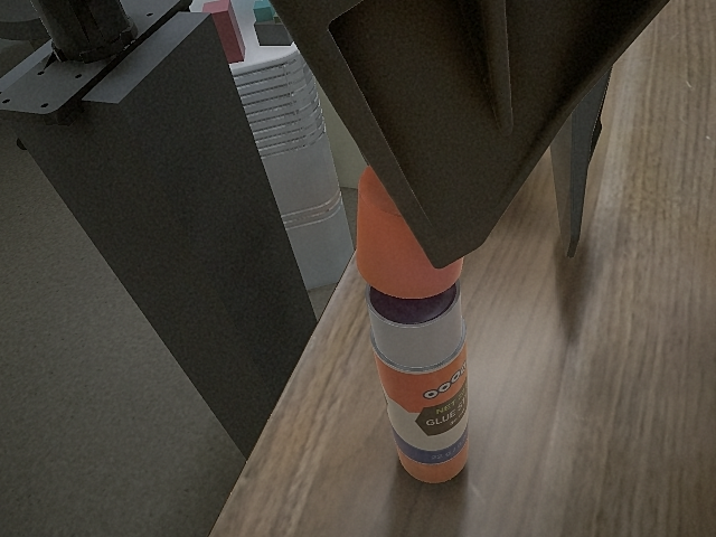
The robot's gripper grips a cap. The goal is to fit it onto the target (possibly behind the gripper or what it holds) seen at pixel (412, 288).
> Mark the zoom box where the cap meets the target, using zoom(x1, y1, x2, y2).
zoom(340, 190, 500, 350)
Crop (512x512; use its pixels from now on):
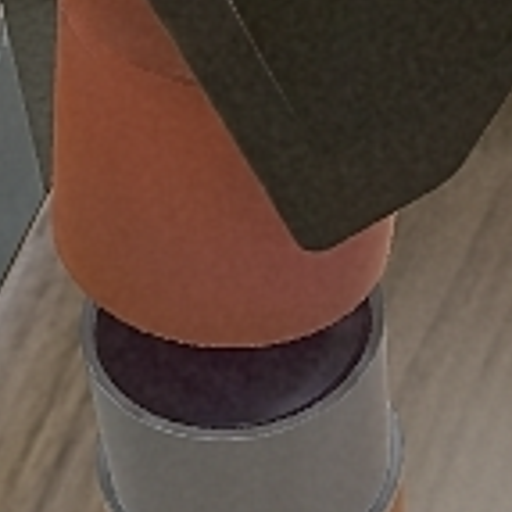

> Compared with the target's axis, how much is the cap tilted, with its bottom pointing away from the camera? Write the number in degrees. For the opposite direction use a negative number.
-3

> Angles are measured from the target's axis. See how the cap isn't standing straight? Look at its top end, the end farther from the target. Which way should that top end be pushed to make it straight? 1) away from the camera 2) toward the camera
2

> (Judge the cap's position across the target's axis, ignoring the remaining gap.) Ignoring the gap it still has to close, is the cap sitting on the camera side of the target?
No

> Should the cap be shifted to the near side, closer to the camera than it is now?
Yes

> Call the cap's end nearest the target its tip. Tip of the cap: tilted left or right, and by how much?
Left by 9°

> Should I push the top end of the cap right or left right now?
Left
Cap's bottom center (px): (219,223)
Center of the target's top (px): (230,313)
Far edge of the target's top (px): (215,201)
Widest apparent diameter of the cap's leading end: 339 px
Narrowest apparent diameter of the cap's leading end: 234 px
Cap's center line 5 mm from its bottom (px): (224,177)
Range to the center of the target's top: 15.1 cm
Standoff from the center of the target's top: 5 mm
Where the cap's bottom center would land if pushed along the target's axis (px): (225,264)
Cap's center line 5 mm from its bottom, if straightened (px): (214,180)
